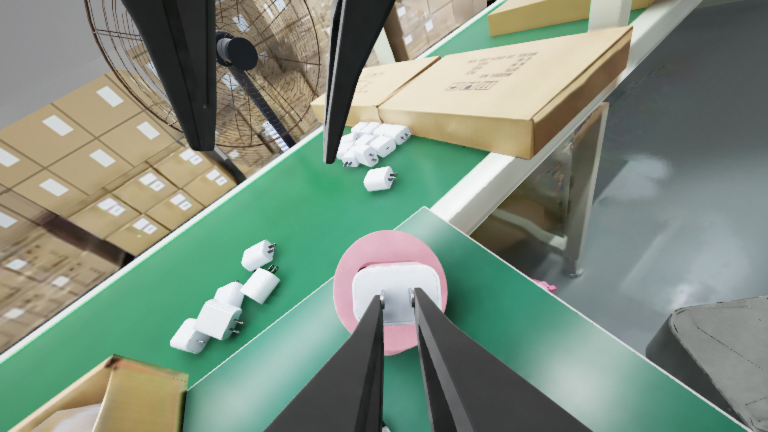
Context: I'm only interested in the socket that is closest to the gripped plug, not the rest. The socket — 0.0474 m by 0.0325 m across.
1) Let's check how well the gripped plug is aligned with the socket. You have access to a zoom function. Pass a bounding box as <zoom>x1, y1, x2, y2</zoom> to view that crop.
<zoom>320, 200, 460, 340</zoom>
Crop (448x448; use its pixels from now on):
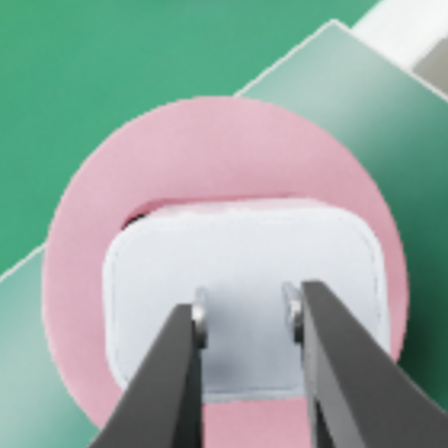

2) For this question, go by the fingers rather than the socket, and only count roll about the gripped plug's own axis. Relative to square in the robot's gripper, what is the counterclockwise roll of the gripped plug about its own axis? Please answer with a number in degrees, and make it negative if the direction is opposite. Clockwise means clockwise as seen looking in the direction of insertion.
1

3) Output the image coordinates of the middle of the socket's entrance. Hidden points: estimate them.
[233, 274]

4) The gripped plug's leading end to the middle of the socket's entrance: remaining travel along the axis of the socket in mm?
Hard to tell from nearly end-on: roughly 0 to 13 mm. A side view would help.

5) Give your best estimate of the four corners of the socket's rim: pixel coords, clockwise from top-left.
[115, 201], [330, 191], [351, 347], [122, 368]

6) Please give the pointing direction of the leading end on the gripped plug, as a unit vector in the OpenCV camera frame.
[0.03, 0.14, 0.99]

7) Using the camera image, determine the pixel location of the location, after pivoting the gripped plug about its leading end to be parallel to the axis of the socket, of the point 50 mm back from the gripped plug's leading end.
[322, 232]

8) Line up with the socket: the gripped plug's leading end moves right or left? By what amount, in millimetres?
0 mm

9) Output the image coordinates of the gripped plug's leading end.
[240, 269]

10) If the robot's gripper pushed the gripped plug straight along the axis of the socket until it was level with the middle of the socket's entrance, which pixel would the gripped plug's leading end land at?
[233, 273]

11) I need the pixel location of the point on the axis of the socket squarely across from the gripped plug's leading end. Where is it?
[240, 270]

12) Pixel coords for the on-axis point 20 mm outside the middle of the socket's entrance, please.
[257, 263]

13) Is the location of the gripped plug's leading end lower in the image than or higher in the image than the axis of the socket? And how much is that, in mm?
0 mm

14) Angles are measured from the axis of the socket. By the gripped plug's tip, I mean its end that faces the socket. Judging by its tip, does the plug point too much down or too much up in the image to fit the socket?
up

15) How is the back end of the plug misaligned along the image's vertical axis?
Tilted down

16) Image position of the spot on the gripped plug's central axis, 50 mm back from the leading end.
[246, 314]
